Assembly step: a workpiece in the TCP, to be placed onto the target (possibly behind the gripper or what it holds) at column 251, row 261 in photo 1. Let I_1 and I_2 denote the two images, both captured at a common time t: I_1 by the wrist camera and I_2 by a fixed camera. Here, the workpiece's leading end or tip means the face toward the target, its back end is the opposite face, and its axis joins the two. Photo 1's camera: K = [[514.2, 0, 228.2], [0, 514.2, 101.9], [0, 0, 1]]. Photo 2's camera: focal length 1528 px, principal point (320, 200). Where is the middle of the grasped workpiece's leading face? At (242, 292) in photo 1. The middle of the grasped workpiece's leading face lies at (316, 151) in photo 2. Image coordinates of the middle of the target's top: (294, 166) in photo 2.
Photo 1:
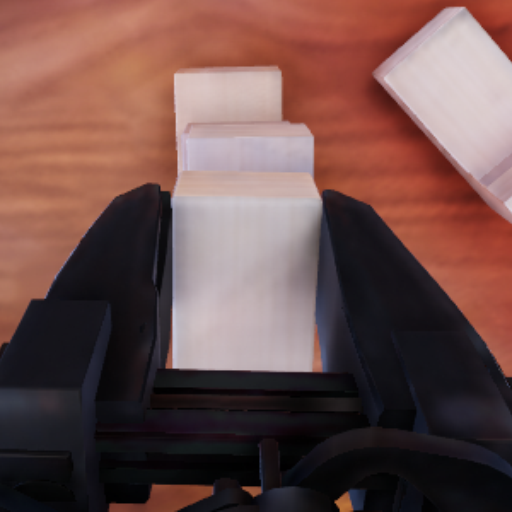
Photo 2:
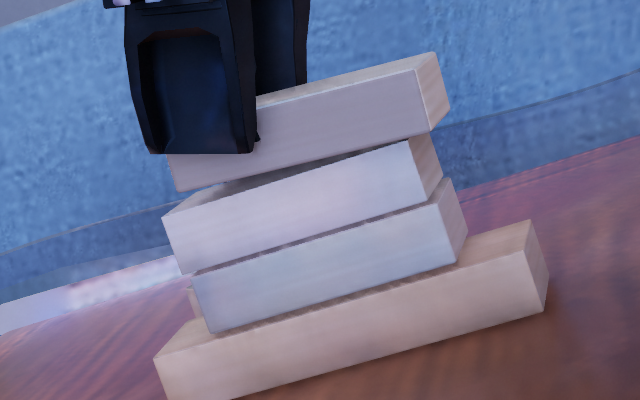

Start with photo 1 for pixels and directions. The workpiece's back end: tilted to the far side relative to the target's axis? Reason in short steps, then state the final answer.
If it were straight, the workpiece would be seen about 30° from end-on
It's seen about 33° from end-on
Its back end leans 33 - 30 = 3° to the far side, so its leading end points to the near side
Answer: Yes
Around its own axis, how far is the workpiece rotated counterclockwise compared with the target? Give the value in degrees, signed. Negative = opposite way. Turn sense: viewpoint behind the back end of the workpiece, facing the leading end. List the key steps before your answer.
Across its leading end, its midline runs from (179, 291) to (305, 293)
Matched to the target, that would run from (179, 293) to (305, 291)
So it's rolled about 2° clockwise
Answer: -2
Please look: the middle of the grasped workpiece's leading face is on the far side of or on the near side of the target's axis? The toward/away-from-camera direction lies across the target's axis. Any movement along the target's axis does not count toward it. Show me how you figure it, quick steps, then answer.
Photo 1: leading end at (242, 292), target at (251, 261)
Photo 2: leading end at (316, 151), target at (294, 166)
Let g be the gap along the axis, d the offset away from photo 1's camera, and s the offset to the right in photo 1
s ≈ -2.4 mm
In photo 1 it looks 6.8 mm out along the axis: 0.45 g + 0.89 d + 0.02 s = 6.8
In photo 2 it looks 1.6 mm out along the axis: 0.99 g - 0.03 d + 0.12 s = 1.6
Solving: g = 2.1 mm, d = 6.6 mm
Answer: Far side
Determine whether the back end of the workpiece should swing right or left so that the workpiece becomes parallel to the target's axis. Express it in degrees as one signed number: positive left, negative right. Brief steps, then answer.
Leading end at (242, 292)
10 mm back along its center line: (243, 319)
If it were straight, that would be at (243, 316)
The difference has a component of 0.2 px right
At about 4.6 px/mm, that's 0.2 / 4.6 = 0.0 mm
Its back end leans asin(0.0 / 10) = 0° that way
Answer: 0
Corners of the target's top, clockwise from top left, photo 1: (185, 136), (316, 135), (312, 377), (192, 377)
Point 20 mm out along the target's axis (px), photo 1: (254, 308)
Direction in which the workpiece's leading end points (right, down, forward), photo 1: [0.01, -0.23, 0.97]
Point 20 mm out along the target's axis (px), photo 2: (266, 86)
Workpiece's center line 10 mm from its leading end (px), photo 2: (304, 110)
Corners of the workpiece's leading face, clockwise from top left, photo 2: (175, 194), (214, 168), (452, 110), (432, 132)
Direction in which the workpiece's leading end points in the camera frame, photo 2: [0.27, 0.95, 0.16]
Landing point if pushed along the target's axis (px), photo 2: (319, 160)
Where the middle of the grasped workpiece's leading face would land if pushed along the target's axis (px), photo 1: (242, 287)
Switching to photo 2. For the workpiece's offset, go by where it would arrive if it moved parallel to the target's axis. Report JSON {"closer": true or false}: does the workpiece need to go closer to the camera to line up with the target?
{"closer": false}
